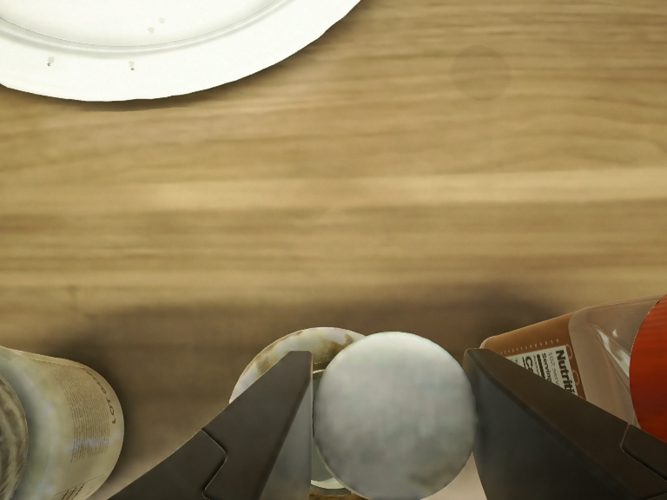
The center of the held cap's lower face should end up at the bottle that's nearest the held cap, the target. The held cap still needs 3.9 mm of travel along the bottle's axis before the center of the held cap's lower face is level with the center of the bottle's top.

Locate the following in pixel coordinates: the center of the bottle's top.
(334, 431)
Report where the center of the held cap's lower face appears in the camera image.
(389, 418)
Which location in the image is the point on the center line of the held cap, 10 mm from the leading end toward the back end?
(394, 414)
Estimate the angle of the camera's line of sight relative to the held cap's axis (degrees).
6
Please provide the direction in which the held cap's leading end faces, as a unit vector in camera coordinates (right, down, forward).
[0.00, 0.32, 0.95]
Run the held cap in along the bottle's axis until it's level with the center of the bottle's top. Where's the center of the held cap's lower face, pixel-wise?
(385, 417)
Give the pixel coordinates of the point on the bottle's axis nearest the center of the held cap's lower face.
(335, 432)
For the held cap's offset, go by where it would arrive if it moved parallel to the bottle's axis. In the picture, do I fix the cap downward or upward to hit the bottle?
Fix it downward in the picture.
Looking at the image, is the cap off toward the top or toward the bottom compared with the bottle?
It's off toward the top of the image.
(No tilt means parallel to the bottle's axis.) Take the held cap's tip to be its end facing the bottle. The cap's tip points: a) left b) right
b
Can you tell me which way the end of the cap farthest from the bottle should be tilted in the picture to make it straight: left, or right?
Right
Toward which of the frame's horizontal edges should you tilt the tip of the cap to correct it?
Toward the top edge
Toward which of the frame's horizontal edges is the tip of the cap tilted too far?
Toward the bottom edge
